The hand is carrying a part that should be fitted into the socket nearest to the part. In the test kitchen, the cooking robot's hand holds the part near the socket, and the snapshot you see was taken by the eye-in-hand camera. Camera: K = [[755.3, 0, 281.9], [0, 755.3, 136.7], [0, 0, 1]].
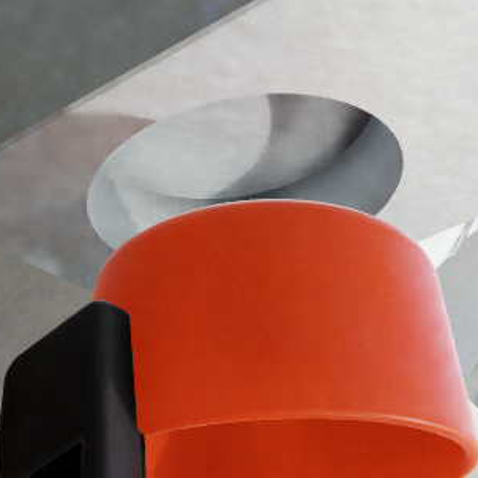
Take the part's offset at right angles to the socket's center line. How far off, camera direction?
5.3 mm too close to the camera.

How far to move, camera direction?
5.3 mm away from the camera.

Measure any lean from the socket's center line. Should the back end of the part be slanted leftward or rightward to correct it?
It should be slanted rightward.

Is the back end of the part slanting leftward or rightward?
It slants leftward.
